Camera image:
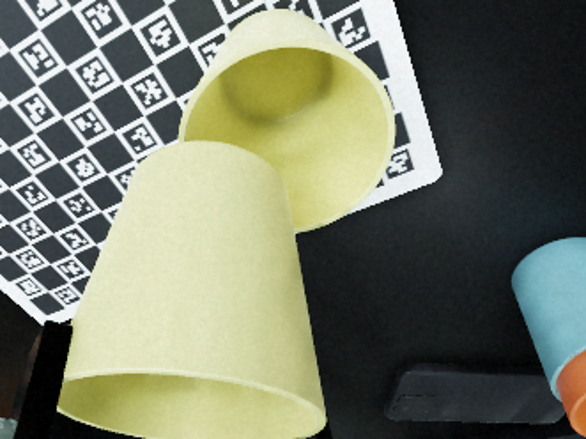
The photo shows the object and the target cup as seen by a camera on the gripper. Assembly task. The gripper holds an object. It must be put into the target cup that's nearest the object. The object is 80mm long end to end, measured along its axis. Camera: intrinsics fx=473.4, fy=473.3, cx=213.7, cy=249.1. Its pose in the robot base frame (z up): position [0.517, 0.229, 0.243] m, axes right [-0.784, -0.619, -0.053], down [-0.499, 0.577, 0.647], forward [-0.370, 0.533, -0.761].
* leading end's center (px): (209, 195)
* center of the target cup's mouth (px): (284, 151)
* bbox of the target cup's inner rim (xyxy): [185, 47, 388, 230]
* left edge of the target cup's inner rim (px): (184, 152)
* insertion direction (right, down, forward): [0.05, -0.65, 0.76]
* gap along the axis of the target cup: 8.9 mm
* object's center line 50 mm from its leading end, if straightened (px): (198, 290)
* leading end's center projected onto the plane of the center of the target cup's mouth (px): (210, 182)
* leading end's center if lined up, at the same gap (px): (285, 163)
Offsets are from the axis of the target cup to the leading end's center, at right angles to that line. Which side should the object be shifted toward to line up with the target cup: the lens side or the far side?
the lens side
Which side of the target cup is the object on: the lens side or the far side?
the far side
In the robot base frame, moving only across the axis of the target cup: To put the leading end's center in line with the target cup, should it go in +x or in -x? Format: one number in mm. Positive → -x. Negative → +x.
12.4
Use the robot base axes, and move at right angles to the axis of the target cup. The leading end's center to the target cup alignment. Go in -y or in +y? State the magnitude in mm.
-y, 27.8 mm
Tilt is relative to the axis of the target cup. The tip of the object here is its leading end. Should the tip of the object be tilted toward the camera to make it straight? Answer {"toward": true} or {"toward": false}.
{"toward": false}
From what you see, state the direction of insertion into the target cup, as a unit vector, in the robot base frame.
[0.00, 0.00, -1.00]
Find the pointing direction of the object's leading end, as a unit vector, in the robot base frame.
[0.15, -0.25, -0.96]
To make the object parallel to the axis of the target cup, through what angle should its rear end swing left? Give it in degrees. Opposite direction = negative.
-3
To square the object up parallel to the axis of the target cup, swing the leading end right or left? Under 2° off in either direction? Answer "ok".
left
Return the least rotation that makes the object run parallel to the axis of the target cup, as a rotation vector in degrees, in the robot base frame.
[14, 9, 0]
